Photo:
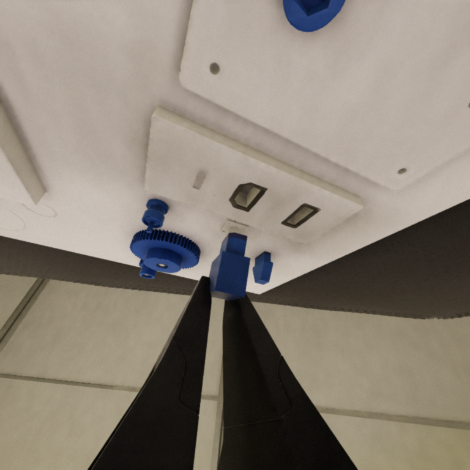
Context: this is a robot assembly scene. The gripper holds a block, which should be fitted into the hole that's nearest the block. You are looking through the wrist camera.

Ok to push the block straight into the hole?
Not yet. Swing the block's rear end 4° to the right and 8° toward the viewer, pivoting on its leading end. Shift the block 4 mm to the right and 6 mm away from the viewer. Then guide it straight in.
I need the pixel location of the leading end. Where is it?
(233, 239)
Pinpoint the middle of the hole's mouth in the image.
(245, 197)
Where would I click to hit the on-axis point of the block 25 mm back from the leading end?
(223, 294)
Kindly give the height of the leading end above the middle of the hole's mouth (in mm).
32 mm
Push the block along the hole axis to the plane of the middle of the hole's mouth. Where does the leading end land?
(239, 188)
